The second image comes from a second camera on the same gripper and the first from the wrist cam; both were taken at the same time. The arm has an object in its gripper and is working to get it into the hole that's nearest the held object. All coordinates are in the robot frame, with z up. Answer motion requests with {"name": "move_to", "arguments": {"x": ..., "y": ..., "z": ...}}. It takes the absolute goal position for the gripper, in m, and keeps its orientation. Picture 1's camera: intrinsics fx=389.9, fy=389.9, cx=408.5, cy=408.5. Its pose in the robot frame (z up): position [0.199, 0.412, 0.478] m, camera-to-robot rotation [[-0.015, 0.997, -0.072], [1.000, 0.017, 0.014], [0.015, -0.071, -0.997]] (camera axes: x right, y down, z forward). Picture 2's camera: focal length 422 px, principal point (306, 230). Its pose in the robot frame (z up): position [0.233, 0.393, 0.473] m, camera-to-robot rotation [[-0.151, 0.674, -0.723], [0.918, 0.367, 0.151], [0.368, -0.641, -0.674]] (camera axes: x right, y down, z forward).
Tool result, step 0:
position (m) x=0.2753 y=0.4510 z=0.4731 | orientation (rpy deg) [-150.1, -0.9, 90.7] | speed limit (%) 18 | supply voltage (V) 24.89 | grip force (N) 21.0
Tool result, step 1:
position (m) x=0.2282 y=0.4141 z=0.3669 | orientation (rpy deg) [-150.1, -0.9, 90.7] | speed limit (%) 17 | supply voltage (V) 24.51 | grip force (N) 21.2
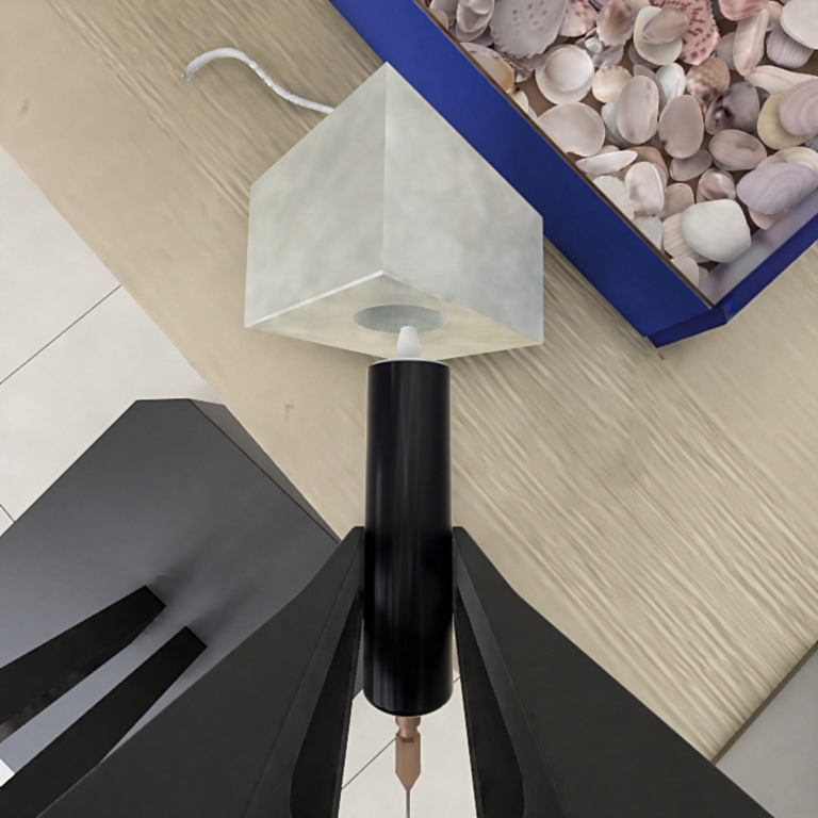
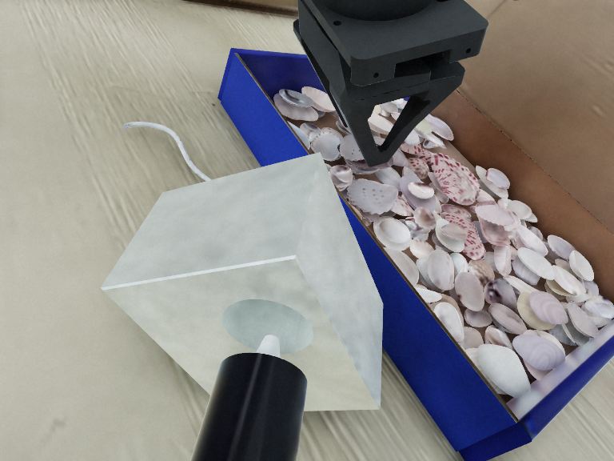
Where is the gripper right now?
x=0.2282 y=0.4141 z=0.3669
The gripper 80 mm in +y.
{"name": "move_to", "arguments": {"x": 0.2282, "y": 0.4941, "z": 0.3669}}
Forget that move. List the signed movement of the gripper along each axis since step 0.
x=-0.0471 y=-0.0369 z=-0.1062
